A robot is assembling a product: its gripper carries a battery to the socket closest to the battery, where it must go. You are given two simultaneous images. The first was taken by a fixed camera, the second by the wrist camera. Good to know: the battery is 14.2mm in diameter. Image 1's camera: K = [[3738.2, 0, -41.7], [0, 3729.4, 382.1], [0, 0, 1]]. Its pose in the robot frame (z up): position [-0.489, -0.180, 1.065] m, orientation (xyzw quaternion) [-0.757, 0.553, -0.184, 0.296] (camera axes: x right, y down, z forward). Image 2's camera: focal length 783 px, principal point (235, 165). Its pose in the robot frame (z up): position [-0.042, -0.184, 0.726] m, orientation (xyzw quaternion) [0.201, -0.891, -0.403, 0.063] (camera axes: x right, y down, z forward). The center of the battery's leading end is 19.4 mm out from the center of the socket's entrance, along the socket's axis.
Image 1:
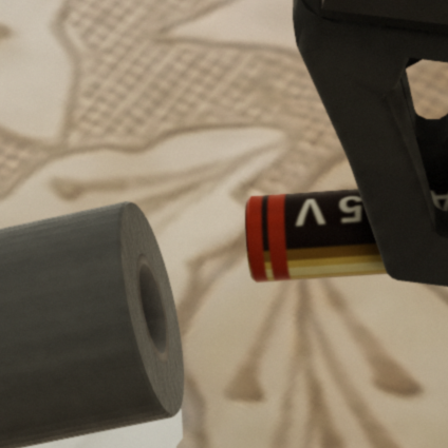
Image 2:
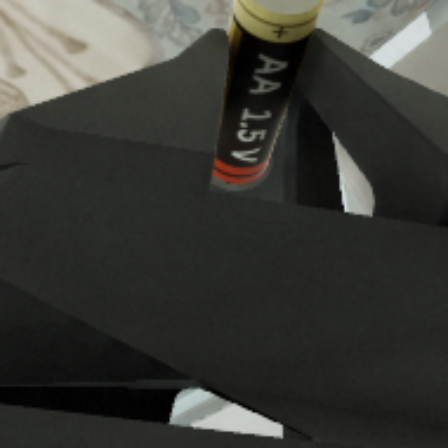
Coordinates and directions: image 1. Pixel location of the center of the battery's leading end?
(248, 239)
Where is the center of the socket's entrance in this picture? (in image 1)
(153, 308)
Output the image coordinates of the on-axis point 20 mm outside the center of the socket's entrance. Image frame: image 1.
(269, 284)
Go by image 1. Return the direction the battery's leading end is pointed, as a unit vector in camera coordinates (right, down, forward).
[-0.98, 0.06, 0.18]
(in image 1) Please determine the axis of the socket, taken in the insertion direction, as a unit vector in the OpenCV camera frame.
[-0.94, 0.20, 0.26]
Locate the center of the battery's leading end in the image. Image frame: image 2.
(234, 156)
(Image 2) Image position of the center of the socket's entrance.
(234, 154)
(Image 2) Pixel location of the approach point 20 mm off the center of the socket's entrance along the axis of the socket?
(244, 114)
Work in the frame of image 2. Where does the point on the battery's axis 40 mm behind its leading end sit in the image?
(271, 23)
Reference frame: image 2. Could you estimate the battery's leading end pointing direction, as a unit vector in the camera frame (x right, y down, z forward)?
[-0.16, 0.55, 0.82]
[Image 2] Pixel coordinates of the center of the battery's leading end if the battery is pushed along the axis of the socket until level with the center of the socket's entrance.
(226, 193)
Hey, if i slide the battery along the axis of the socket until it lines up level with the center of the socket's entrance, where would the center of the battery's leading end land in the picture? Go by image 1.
(135, 264)
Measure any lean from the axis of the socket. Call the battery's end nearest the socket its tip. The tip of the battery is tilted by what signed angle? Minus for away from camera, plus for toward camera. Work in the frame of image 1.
+5°
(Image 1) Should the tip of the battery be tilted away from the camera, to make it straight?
Yes
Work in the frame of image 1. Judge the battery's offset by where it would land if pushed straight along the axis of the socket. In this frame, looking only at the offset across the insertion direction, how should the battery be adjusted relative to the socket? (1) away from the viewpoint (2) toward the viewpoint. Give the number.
1
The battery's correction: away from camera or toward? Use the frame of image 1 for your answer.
Away from the camera.
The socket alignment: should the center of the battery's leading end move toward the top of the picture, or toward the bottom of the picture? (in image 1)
down
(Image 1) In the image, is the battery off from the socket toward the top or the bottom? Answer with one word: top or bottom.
top
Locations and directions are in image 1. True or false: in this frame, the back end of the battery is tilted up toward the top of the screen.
False
